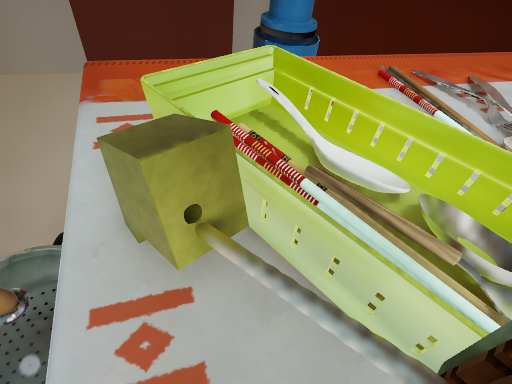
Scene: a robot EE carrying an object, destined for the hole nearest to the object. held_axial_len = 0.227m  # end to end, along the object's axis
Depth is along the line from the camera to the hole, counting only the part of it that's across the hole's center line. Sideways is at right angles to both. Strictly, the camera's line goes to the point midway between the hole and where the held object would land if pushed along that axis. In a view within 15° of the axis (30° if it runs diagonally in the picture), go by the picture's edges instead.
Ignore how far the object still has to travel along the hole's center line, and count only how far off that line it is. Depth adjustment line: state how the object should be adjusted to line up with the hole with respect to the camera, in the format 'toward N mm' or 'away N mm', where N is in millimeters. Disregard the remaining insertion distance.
toward 5.8 mm
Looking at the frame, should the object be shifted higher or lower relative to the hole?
Higher
